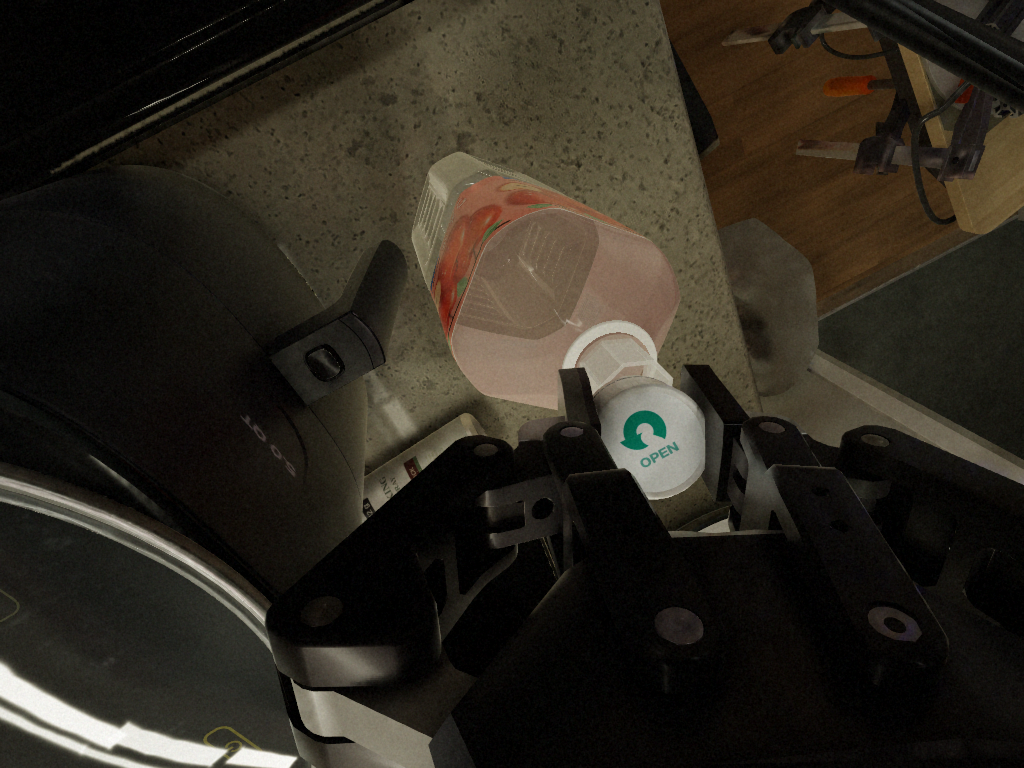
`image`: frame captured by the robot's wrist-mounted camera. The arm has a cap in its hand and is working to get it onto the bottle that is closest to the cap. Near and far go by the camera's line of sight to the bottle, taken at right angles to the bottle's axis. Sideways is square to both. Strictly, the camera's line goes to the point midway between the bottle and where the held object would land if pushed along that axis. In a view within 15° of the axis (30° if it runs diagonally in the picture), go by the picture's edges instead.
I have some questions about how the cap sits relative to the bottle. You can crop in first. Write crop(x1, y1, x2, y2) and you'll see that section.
crop(500, 290, 730, 520)
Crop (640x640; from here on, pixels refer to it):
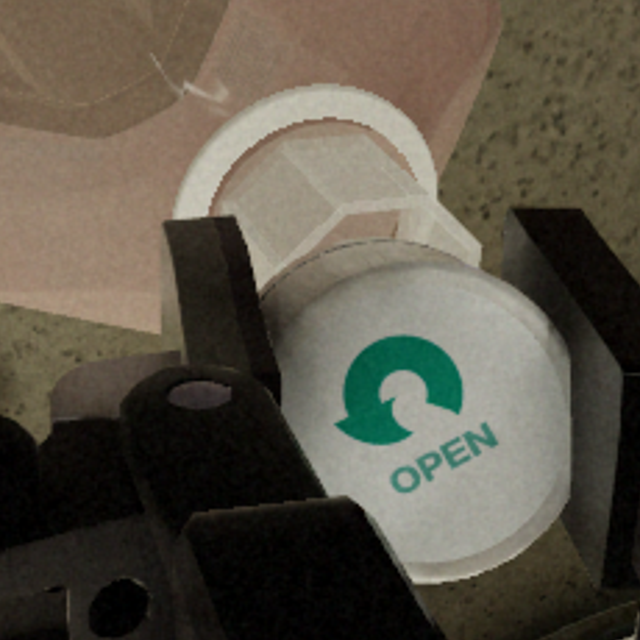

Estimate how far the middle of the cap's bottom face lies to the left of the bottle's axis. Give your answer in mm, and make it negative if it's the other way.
6.3

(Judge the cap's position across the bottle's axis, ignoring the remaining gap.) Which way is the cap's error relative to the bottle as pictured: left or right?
Left

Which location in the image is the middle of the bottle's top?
(376, 298)

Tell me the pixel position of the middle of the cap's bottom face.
(374, 387)

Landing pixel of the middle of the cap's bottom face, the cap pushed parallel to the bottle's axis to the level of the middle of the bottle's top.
(339, 346)

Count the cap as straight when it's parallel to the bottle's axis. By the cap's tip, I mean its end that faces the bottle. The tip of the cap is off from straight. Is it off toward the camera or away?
away

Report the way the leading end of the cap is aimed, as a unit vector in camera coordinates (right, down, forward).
[0.03, -0.10, 0.99]

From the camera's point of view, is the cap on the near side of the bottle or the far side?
The far side.

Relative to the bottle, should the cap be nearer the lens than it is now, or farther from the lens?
Nearer

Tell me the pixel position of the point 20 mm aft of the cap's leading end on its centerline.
(413, 427)
